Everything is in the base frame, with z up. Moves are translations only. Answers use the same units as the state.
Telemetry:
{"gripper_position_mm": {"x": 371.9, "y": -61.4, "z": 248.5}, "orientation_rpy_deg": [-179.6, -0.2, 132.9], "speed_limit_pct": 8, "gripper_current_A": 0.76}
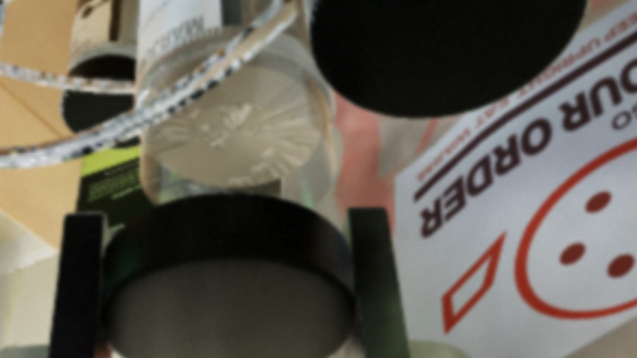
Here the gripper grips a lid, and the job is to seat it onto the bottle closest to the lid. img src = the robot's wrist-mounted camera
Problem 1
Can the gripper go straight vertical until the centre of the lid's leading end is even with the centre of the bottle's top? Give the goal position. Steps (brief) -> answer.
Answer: Now at {"x": 371.9, "y": -61.4, "z": 248.5}
Move by {"x": 0.0, "y": 0.0, "z": -36.7}
x: 371.9 + 0.0 = 371.9
y: -61.4 + 0.0 = -61.4
z: 248.5 - 36.7 = 211.8
Final answer: {"x": 371.9, "y": -61.4, "z": 211.8}
